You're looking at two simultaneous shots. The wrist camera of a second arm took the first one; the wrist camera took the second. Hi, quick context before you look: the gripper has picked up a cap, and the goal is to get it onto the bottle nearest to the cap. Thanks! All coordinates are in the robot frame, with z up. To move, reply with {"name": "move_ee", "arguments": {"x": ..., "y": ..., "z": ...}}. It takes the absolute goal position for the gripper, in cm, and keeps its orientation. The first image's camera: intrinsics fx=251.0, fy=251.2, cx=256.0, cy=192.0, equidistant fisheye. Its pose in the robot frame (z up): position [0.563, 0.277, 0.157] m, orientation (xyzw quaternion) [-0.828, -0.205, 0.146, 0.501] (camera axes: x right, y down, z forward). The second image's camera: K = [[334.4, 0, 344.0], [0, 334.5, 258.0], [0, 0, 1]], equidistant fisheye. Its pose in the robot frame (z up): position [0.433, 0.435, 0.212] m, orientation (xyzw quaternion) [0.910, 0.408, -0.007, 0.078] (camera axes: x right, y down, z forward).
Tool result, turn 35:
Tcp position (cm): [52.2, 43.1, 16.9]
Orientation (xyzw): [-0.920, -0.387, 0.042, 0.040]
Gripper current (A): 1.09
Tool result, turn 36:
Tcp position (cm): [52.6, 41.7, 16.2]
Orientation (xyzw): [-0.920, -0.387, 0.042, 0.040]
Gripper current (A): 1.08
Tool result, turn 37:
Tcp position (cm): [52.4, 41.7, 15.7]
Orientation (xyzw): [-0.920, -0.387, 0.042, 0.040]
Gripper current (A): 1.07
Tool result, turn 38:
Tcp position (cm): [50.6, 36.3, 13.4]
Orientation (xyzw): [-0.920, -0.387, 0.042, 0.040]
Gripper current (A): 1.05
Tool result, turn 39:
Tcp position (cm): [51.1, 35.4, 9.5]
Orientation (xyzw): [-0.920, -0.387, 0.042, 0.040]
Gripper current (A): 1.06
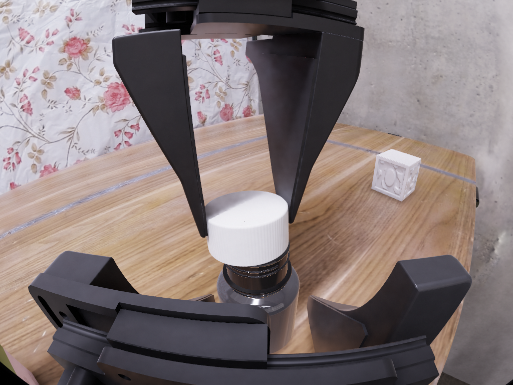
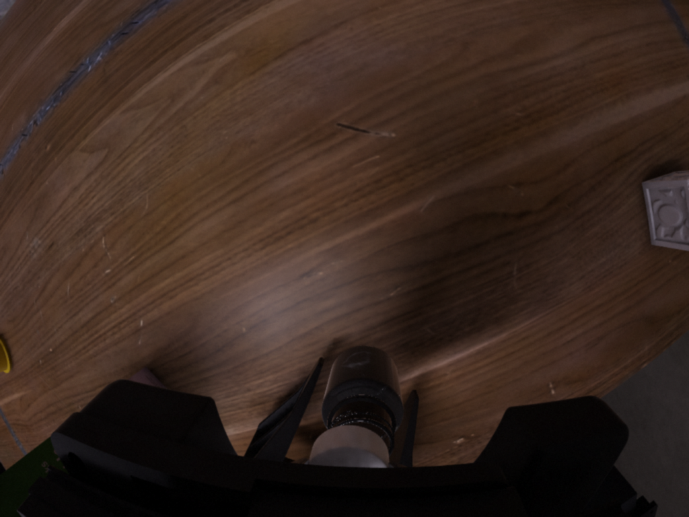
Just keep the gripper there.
{"name": "move_ee", "arguments": {"x": 51.1, "y": 35.4, "z": 9.5}}
